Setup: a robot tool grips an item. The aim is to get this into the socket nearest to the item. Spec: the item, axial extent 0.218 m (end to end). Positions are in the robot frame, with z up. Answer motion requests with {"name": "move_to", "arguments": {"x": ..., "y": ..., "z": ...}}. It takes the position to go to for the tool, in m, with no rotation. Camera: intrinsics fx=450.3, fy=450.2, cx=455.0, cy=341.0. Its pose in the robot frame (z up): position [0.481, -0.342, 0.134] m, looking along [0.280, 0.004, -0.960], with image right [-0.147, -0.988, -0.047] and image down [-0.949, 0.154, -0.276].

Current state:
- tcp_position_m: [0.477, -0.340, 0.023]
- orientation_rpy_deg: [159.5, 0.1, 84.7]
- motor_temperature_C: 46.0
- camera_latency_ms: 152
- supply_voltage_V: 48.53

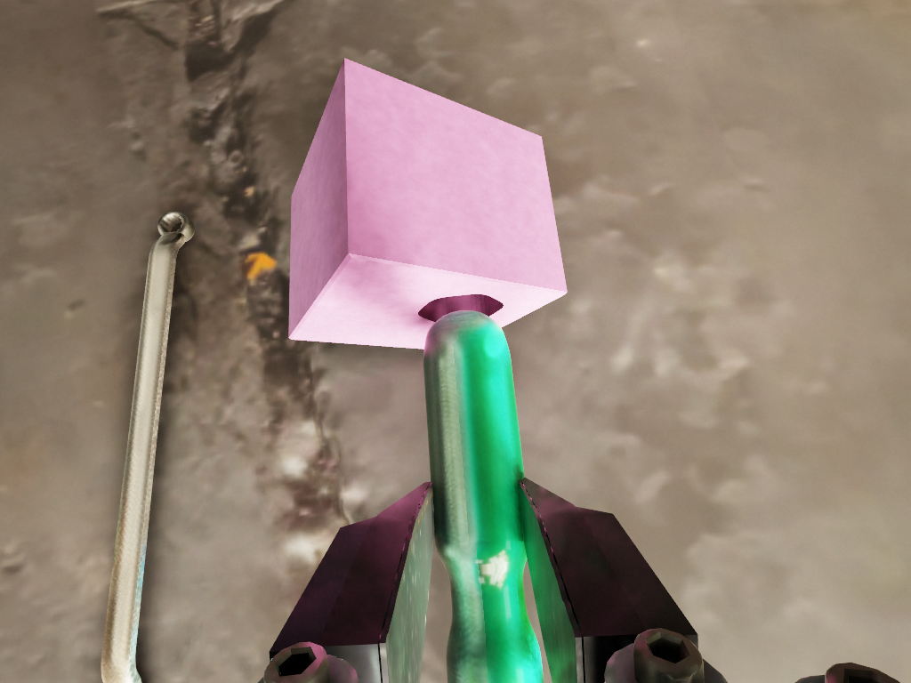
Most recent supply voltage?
48.53 V
